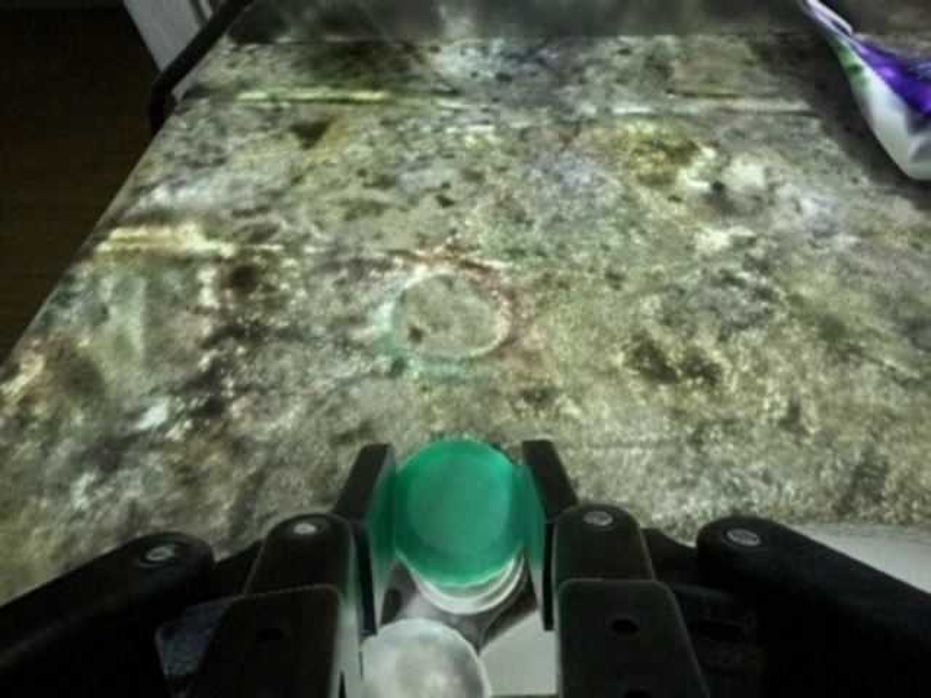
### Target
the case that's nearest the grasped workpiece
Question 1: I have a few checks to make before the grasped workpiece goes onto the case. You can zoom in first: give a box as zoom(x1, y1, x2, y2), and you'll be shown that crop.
zoom(330, 420, 590, 680)
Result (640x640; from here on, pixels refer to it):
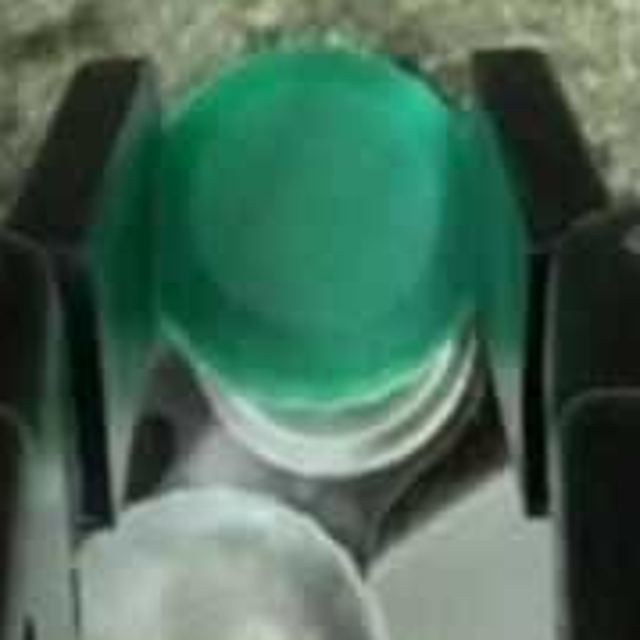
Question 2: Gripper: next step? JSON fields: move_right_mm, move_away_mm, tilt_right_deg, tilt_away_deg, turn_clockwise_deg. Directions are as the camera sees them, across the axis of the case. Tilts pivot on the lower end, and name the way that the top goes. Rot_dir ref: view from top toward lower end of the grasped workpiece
{"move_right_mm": -0.5, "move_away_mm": -5.8, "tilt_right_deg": -4, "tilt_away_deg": 5, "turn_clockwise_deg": 0}
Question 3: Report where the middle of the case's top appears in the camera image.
(328, 304)
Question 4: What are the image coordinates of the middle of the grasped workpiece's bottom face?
(313, 229)
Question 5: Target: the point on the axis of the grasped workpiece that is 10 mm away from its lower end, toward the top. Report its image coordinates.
(313, 199)
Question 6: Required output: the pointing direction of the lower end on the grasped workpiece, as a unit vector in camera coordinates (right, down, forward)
[-0.02, 0.51, 0.86]
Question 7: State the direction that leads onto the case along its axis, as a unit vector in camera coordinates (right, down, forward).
[0.08, 0.56, 0.82]
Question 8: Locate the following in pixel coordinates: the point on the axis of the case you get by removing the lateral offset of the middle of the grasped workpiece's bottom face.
(325, 291)
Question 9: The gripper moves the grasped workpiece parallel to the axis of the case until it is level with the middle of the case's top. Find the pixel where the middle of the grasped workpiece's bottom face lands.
(316, 243)
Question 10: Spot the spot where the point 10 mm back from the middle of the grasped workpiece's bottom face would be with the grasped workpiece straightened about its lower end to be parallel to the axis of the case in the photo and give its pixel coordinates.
(302, 191)
